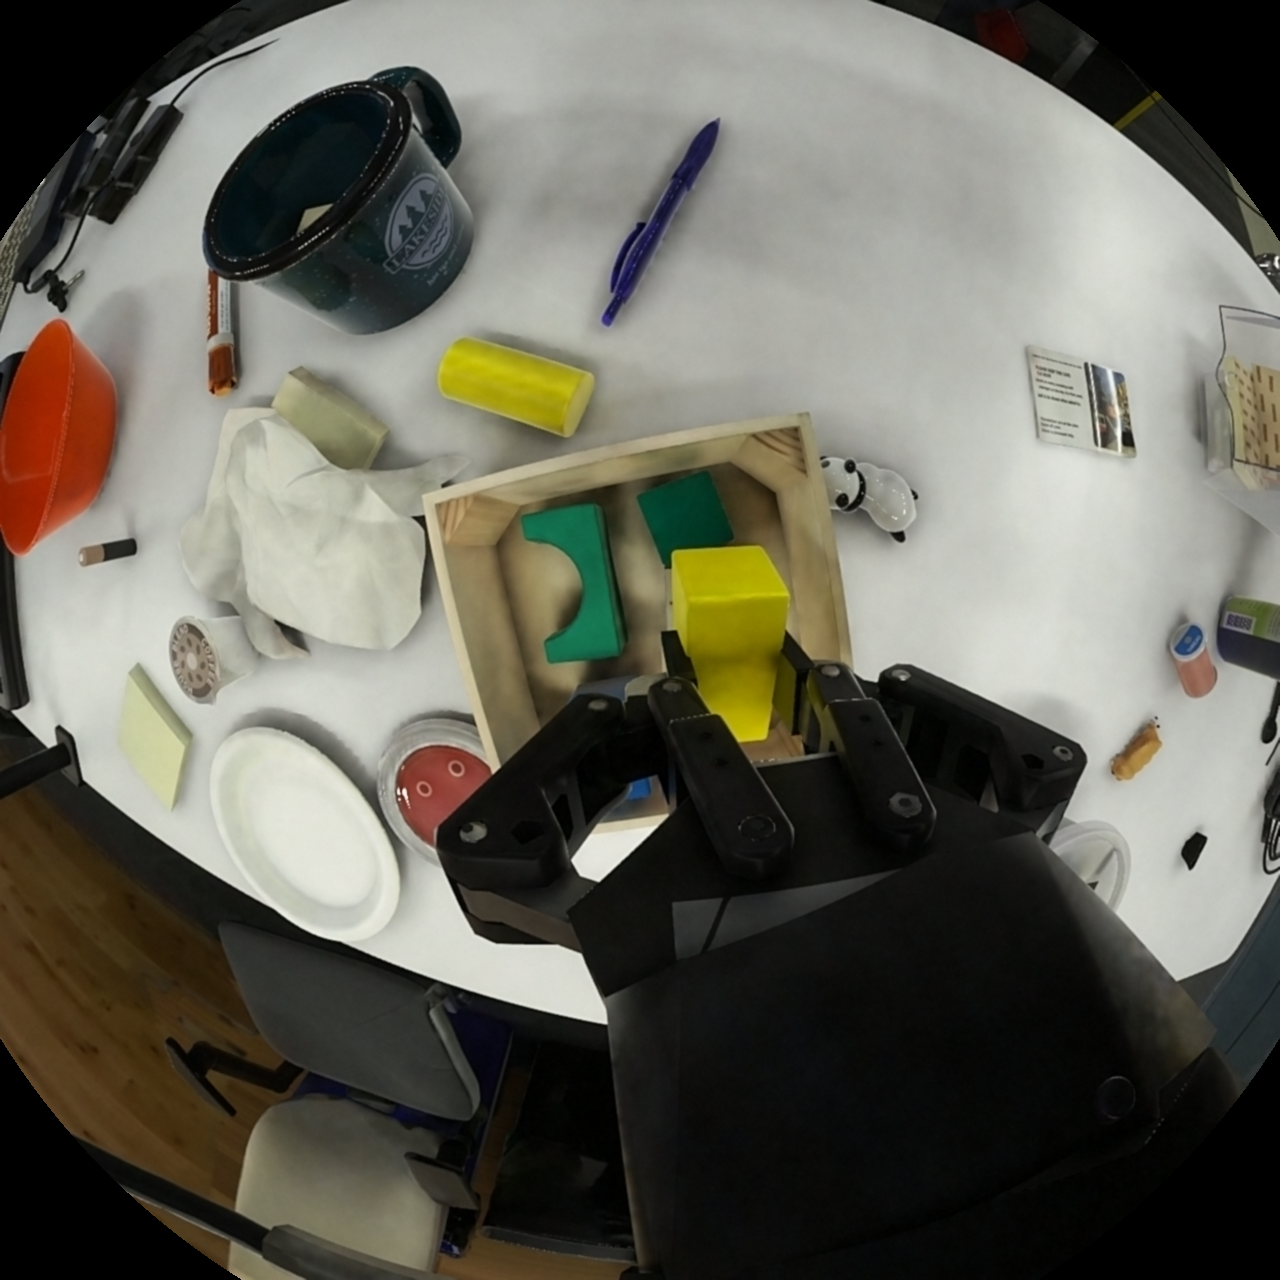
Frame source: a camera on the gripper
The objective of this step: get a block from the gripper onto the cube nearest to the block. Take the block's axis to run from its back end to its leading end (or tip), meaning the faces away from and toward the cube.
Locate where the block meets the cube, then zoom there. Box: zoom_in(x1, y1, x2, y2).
zoom_in(620, 480, 870, 730)
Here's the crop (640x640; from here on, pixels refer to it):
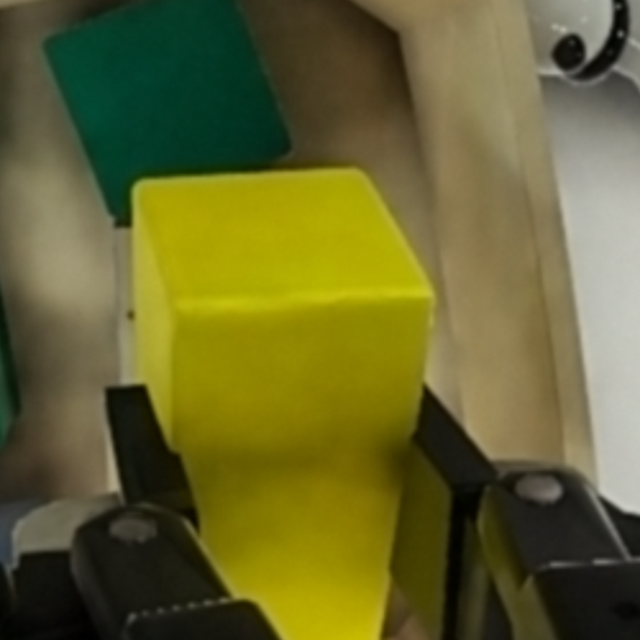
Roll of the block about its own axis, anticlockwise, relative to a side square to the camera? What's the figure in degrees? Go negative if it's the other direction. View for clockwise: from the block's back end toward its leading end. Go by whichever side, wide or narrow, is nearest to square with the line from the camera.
-15
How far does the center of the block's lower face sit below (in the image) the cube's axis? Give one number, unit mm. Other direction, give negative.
3
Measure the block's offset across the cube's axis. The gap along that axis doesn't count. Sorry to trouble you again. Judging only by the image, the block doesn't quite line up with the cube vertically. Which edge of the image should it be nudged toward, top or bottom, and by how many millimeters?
Top, 3 mm
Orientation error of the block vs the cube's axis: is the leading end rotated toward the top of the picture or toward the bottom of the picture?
Up
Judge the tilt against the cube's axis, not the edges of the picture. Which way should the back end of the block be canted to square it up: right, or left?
It should be canted left.
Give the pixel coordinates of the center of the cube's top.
(221, 326)
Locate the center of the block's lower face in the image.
(242, 368)
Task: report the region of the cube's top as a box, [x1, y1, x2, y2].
[111, 218, 325, 432]
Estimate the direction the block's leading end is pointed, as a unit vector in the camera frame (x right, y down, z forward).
[-0.06, -0.62, 0.78]
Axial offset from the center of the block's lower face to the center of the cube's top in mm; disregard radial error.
Hard to tell from nearly end-on: about 4 to 25 mm. A look from the side would help.
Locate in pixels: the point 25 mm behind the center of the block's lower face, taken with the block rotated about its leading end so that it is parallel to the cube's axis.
(261, 402)
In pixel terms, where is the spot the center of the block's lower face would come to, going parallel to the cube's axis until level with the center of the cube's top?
(232, 349)
